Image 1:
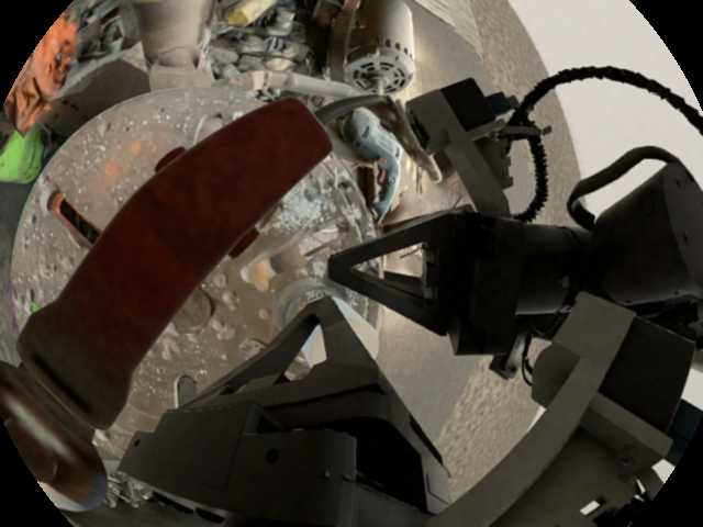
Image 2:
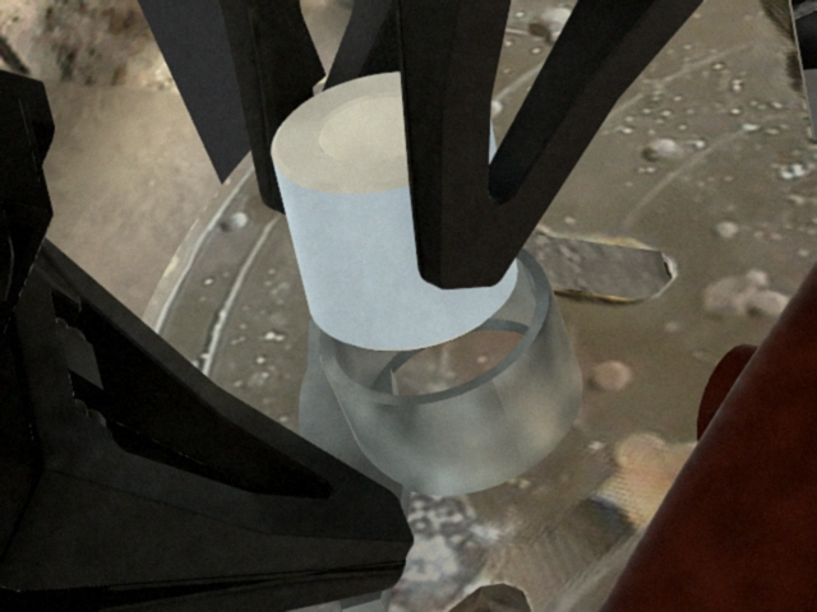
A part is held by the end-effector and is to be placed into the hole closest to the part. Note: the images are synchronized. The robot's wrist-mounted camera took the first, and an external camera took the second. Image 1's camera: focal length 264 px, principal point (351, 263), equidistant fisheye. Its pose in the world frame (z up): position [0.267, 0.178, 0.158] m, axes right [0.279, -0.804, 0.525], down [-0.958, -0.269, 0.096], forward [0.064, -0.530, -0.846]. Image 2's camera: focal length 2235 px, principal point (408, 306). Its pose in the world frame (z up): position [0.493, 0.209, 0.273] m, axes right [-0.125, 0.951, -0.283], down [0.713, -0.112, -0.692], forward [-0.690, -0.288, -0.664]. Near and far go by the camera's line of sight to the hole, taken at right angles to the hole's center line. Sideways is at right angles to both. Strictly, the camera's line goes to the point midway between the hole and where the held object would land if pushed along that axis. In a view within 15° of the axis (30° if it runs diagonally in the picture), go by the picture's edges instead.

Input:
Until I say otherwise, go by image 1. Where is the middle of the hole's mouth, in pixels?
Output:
(317, 319)
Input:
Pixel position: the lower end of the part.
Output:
(324, 324)
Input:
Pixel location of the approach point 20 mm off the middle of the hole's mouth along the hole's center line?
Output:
(334, 330)
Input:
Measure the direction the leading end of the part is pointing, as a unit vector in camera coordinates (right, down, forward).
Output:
[-0.40, -0.22, 0.89]
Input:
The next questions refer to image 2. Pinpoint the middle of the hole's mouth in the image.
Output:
(433, 316)
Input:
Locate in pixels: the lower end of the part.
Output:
(414, 292)
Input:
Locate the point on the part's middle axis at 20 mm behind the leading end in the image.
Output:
(392, 190)
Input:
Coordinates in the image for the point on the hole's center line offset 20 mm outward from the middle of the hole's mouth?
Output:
(398, 229)
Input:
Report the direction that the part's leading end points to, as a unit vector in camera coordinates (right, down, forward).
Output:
[0.17, 0.80, 0.57]
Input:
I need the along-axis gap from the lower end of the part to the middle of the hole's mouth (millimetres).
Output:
4.8
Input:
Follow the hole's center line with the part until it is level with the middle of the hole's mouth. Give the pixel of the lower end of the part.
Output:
(422, 312)
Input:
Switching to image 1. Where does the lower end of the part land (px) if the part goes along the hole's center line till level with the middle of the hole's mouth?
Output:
(320, 322)
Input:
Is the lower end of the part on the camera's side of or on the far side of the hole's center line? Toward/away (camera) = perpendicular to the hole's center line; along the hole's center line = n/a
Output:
far side
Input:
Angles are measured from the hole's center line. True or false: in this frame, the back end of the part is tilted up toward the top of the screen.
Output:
False
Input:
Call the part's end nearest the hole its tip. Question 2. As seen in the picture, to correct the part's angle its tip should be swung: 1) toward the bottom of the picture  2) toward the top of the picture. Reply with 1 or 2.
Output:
1
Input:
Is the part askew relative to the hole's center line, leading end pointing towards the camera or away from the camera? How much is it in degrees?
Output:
2 degrees away
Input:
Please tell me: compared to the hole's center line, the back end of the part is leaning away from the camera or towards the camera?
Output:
towards
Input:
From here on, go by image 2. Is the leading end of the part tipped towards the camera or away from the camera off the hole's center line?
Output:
towards
